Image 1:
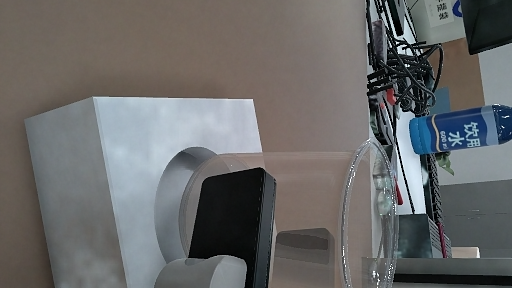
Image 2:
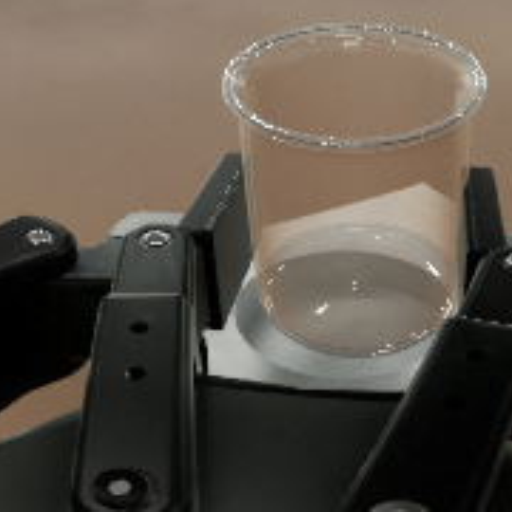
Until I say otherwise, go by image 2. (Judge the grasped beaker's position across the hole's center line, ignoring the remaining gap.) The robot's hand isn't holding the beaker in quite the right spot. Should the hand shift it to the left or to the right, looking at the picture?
It should shift it to the left.
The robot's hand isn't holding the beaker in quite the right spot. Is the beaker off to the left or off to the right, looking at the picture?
It's off to the right.
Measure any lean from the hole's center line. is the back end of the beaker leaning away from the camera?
no
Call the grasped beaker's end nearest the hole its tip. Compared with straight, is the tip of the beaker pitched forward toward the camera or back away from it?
The tip is pitched back away from the camera.
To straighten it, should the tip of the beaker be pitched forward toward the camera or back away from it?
The tip should be pitched forward toward the camera.
